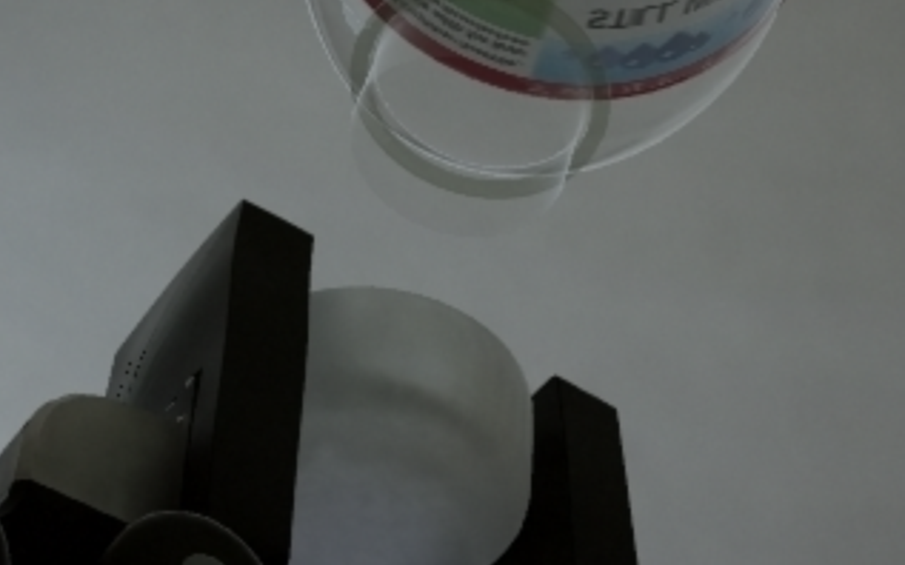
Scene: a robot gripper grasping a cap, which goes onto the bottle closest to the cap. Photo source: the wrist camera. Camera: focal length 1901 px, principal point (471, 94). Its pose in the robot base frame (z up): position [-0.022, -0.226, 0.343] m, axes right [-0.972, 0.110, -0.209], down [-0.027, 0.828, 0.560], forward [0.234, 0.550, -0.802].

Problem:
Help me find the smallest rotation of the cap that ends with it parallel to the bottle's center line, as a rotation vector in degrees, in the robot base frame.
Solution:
[1, 11, 0]
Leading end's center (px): (366, 407)
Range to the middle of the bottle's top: 19.0 cm
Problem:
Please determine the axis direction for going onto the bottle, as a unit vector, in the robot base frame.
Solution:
[0.00, 0.00, -1.00]
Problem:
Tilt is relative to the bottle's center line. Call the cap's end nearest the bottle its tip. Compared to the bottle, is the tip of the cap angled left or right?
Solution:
Left.
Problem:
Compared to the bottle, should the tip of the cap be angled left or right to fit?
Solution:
Right.
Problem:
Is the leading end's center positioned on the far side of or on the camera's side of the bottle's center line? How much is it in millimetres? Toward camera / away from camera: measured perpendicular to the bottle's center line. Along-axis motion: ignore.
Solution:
2 mm to the far side
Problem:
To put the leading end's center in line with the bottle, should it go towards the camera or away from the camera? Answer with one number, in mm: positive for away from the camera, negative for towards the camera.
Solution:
-2
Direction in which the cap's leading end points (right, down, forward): [0.01, -0.57, 0.82]
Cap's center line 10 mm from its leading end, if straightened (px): (336, 492)
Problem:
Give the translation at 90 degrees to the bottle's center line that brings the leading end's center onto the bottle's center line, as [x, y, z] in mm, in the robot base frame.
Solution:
[-0.5, -2.1, 0.0]
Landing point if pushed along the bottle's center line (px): (455, 166)
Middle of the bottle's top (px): (457, 149)
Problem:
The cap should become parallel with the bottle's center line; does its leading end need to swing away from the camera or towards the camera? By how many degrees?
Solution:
3° towards
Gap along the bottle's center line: 35 mm
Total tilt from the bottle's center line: 11°
